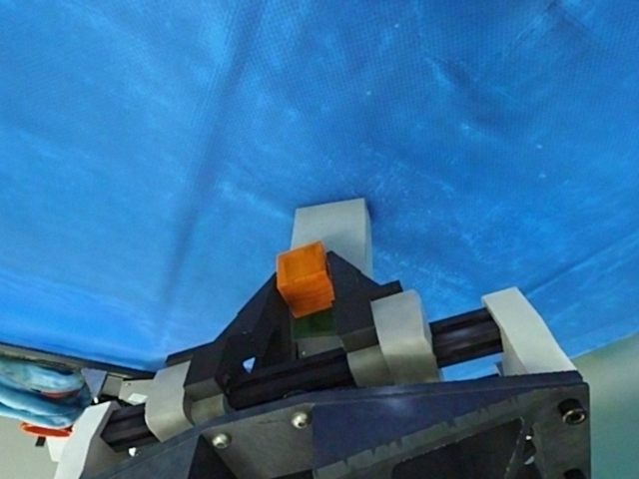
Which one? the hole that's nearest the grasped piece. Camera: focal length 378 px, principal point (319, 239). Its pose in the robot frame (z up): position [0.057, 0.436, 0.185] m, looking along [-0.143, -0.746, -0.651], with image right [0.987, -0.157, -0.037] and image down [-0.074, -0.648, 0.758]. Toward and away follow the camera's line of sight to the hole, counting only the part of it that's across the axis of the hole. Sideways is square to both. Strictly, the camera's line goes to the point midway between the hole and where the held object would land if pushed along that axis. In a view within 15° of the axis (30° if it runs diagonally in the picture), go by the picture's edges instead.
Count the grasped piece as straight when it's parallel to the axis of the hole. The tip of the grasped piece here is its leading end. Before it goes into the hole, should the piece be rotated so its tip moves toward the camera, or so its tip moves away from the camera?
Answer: It should be rotated so its tip moves away from the camera.
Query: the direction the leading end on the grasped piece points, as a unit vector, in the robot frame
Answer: [0.19, -0.97, 0.16]
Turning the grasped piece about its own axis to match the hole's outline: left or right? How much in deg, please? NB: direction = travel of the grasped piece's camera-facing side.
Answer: Left, 12°
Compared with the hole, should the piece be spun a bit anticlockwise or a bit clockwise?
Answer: clockwise
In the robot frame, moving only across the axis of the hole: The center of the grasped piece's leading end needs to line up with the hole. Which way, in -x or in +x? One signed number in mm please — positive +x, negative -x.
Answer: 3.2
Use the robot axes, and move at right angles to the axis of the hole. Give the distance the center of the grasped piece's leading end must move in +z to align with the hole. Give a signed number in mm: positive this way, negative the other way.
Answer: 6.9
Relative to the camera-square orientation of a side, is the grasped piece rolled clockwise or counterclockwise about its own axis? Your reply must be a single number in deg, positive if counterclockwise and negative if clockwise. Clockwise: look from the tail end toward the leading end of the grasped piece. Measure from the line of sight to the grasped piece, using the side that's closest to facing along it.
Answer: -14
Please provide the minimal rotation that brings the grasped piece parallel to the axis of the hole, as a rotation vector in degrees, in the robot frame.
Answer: [9, 1, -4]
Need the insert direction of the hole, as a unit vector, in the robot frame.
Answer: [0.12, -0.99, 0.00]
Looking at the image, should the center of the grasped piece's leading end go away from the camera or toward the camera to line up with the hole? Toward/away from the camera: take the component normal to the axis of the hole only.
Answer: Toward
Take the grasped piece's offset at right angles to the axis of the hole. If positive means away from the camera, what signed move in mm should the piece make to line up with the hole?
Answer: -7.7 mm
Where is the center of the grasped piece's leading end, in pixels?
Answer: (316, 294)
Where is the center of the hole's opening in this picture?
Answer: (324, 308)
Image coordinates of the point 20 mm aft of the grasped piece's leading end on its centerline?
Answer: (303, 268)
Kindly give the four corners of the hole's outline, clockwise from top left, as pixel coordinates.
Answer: (302, 290), (348, 285), (347, 329), (298, 333)
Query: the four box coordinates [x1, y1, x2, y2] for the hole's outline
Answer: [298, 285, 348, 333]
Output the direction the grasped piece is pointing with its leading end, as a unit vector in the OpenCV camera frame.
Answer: [0.33, 0.74, 0.59]
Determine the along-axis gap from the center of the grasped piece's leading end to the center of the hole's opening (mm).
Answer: 4.3 mm
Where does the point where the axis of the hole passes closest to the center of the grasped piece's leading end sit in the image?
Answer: (321, 304)
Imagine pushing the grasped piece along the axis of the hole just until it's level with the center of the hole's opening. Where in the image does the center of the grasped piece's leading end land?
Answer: (318, 298)
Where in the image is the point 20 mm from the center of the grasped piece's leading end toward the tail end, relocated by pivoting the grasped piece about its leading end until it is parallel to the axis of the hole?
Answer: (305, 273)
